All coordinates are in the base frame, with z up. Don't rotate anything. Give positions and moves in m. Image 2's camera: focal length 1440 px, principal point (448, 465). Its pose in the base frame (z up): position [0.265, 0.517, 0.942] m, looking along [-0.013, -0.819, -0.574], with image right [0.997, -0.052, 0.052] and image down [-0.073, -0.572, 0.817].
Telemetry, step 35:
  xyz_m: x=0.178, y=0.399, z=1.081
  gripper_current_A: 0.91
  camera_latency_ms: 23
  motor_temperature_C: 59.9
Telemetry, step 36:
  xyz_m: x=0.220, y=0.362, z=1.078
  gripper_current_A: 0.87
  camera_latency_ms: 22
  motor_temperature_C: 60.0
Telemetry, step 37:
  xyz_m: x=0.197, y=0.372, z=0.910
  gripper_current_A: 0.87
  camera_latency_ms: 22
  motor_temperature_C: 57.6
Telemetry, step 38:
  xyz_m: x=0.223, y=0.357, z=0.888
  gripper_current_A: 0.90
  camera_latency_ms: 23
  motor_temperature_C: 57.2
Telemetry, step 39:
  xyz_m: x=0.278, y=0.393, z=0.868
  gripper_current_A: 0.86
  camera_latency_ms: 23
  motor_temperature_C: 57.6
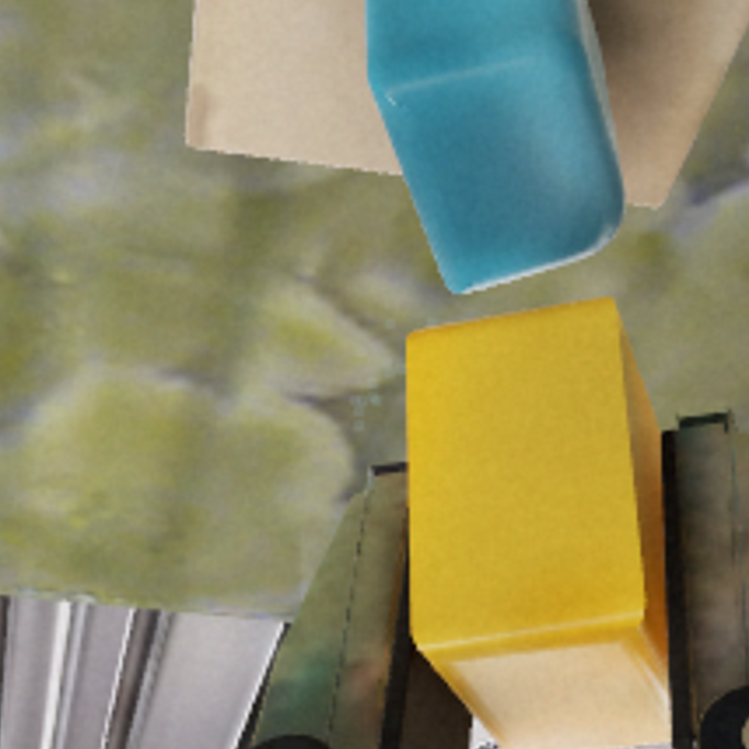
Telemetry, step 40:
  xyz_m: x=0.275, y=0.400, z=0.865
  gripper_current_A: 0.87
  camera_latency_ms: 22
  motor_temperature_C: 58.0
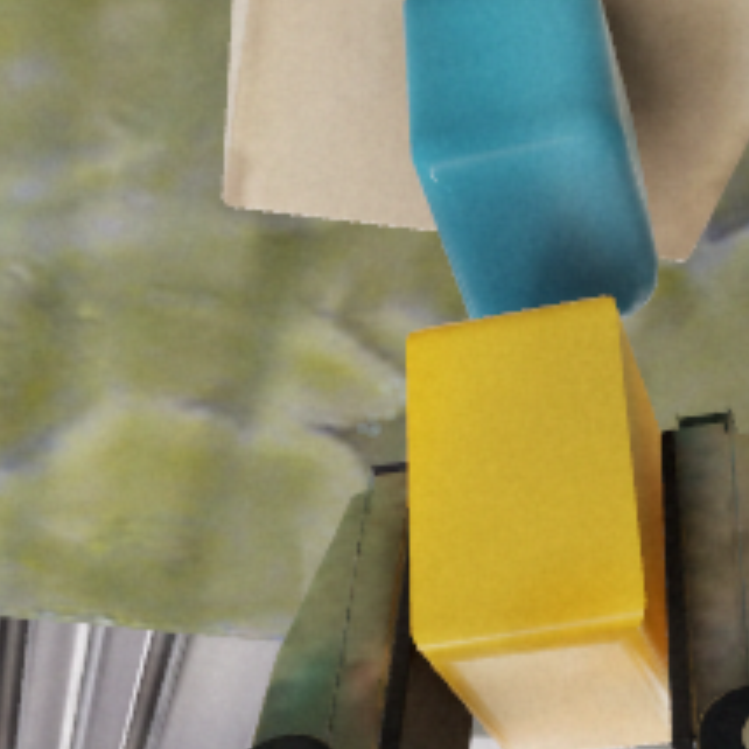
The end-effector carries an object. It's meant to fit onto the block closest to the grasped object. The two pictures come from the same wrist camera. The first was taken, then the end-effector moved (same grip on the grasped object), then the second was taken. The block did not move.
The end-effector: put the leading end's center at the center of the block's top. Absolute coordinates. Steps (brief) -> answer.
Now at x=0.275, y=0.400, z=0.865
Move by x=0.001, y=0.005, z=-0.013
x: 0.275 + 0.001 = 0.276
y: 0.400 + 0.005 = 0.405
z: 0.865 - 0.013 = 0.852
Answer: x=0.276, y=0.405, z=0.852

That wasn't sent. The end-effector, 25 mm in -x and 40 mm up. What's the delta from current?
x=-0.025, y=0.000, z=0.040

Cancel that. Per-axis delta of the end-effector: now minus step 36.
x=0.055, y=0.038, z=-0.213

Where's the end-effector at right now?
x=0.275, y=0.400, z=0.865
